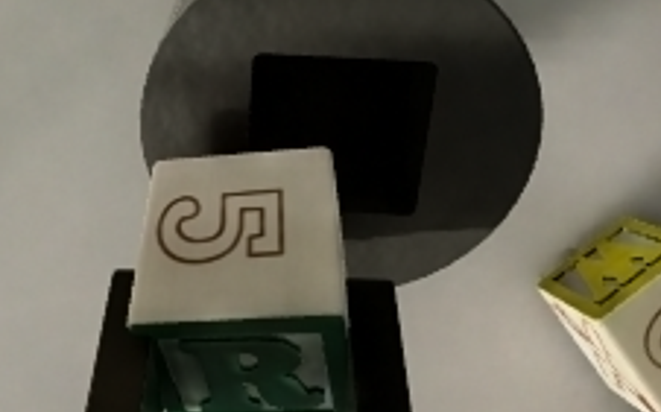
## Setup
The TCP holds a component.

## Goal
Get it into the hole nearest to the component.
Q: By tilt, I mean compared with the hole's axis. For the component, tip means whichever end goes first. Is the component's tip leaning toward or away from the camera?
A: It's leaning toward the camera.

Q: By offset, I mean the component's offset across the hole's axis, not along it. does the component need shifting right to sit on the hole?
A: yes

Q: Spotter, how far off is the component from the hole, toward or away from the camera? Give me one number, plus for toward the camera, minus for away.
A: -10.2 mm

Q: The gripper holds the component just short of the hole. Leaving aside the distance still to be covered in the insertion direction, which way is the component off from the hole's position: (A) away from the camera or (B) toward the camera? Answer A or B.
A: A

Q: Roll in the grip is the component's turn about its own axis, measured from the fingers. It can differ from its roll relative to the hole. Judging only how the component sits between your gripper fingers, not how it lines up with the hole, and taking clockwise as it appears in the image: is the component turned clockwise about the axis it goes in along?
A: No

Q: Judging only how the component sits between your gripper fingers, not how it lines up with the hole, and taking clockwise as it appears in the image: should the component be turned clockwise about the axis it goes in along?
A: Yes

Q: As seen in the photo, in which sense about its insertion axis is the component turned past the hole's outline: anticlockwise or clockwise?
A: anticlockwise
